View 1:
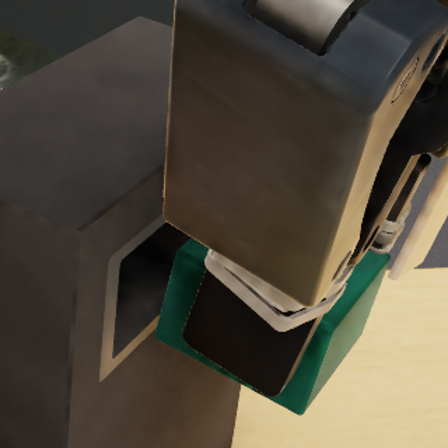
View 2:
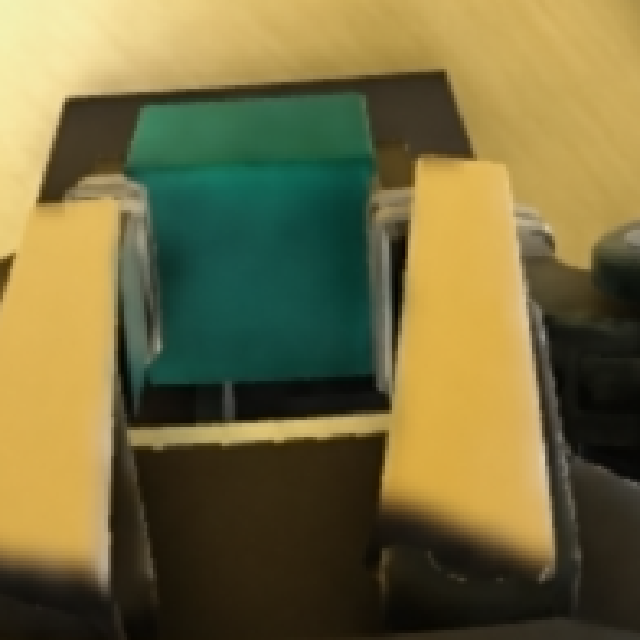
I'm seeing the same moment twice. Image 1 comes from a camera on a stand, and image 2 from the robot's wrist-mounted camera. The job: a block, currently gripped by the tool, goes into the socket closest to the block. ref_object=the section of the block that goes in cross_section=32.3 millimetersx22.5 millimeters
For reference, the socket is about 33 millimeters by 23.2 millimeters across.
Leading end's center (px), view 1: [203, 258]
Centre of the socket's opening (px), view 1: [162, 270]
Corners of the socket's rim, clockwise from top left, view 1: [120, 261], [208, 186], [197, 277], [111, 360]
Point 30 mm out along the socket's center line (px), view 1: [298, 324]
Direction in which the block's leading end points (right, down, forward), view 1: [-0.89, -0.42, 0.18]
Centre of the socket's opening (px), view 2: [335, 359]
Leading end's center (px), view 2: [265, 339]
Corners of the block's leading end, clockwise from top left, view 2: [163, 303], [369, 293], [379, 376], [148, 387]
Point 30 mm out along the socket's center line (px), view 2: [328, 191]
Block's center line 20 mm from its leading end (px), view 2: [255, 220]
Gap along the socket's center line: 3.9 mm
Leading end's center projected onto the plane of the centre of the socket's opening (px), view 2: [266, 358]
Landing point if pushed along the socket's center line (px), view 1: [187, 251]

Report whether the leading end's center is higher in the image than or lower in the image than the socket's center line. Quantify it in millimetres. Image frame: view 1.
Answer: 5.3 mm higher

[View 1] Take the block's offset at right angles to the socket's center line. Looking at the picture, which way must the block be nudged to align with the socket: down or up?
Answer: Down

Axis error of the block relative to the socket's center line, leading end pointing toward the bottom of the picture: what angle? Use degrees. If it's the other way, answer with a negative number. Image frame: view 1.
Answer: -5

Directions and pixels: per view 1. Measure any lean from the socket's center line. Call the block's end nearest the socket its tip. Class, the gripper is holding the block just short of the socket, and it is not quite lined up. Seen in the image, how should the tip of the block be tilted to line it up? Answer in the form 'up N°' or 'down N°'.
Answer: down 5°

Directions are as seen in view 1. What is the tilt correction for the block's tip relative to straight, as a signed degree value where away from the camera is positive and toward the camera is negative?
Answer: +4°

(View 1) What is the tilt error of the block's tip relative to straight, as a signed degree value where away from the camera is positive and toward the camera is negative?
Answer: -4°

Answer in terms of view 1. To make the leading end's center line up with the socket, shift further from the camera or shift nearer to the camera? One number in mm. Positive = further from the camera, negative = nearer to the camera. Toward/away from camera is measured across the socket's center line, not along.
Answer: -8.8

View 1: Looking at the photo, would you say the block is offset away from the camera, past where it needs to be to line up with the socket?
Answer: Yes

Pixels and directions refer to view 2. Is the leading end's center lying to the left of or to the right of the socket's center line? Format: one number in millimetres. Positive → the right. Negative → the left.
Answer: -10.2

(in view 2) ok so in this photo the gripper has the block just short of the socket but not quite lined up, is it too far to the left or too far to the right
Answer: too far to the left
